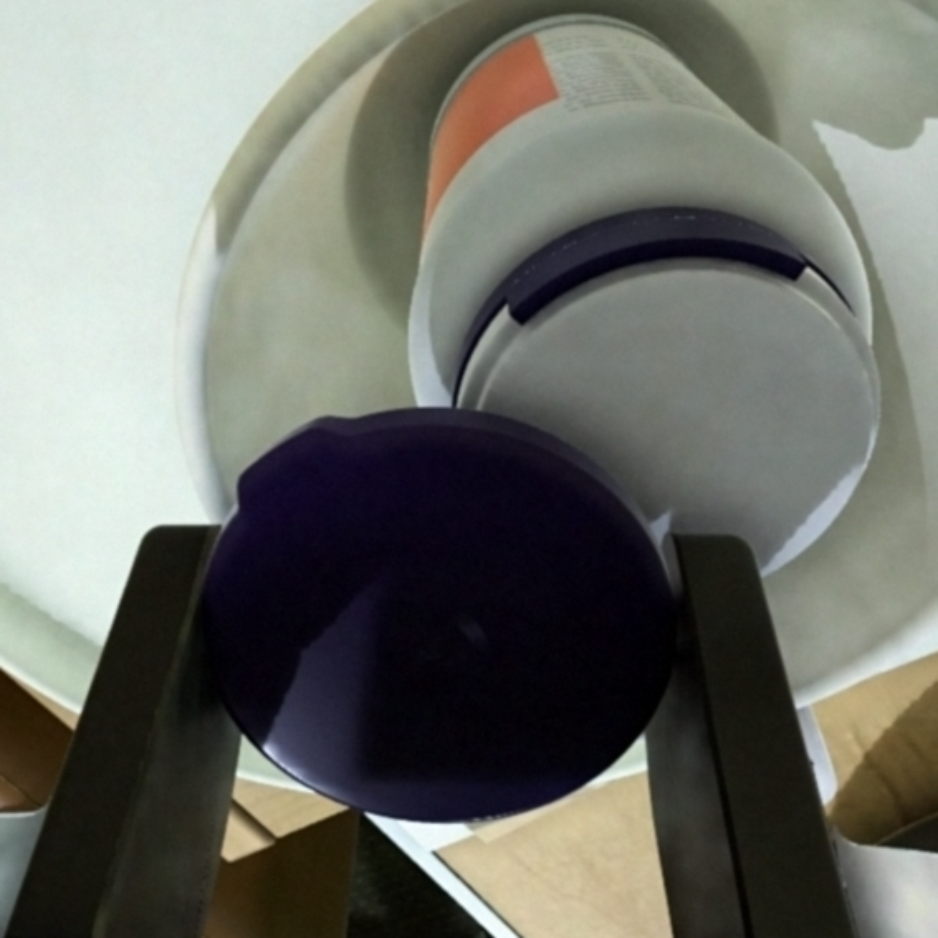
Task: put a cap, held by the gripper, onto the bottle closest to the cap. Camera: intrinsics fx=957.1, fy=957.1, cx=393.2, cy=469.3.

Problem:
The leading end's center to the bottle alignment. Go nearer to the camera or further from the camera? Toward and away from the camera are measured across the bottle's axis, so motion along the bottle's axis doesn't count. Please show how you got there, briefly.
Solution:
Leading end at (430, 613), bottle at (667, 456)
Gap along the axis ≈ 13.1 mm
Pushed straight on, it lands at (435, 522)
Its miss has a component of 37.6 px further from the camera
Scale that way ≈ 8.99 px/mm
Offset = 37.6 / 8.99 = 4.2 mm
Answer: Nearer

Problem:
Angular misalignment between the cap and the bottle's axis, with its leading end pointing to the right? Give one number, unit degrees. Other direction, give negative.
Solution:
-1

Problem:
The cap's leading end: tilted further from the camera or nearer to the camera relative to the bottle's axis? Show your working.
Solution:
If it were straight, the cap would be seen about 41° from end-on
It's seen about 34° from end-on
Its back end leans 41 - 34 = 7° nearer to the camera, so its leading end points further from the camera
Answer: Further
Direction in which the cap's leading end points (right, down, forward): [0.08, -0.43, 0.90]
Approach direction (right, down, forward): [0.07, -0.53, 0.84]
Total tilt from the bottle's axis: 7 degrees
